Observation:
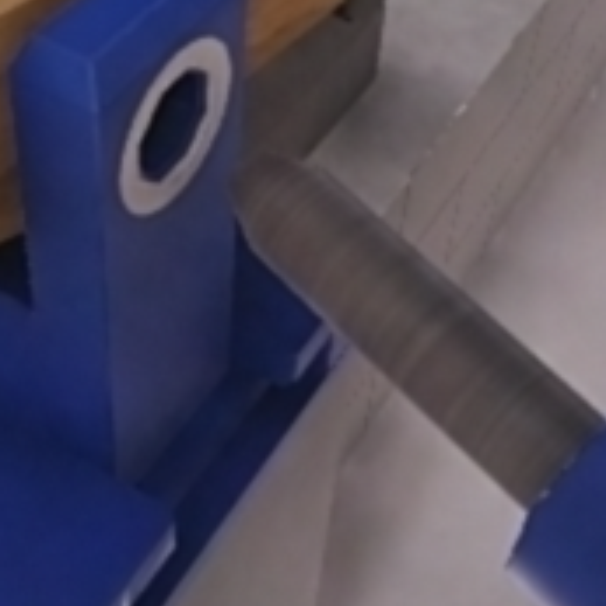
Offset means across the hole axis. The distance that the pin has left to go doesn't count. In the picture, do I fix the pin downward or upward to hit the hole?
Fix it upward in the picture.

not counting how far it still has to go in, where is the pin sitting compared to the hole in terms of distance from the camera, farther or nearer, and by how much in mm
nearer, 3.0 mm

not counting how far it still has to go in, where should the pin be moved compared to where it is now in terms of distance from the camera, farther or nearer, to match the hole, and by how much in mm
farther, 3.0 mm

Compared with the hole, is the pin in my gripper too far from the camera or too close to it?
It's too close to the camera.

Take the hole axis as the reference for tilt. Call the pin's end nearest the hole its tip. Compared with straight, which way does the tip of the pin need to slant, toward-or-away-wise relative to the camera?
Toward the camera

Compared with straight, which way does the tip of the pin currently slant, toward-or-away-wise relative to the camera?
Away from the camera

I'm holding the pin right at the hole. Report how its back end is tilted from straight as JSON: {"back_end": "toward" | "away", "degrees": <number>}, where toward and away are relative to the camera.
{"back_end": "toward", "degrees": 13}

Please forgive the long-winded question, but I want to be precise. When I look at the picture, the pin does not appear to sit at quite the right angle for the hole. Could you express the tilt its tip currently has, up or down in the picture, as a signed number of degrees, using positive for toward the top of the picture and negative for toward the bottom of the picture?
+14°

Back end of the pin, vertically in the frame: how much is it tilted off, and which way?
14°, down
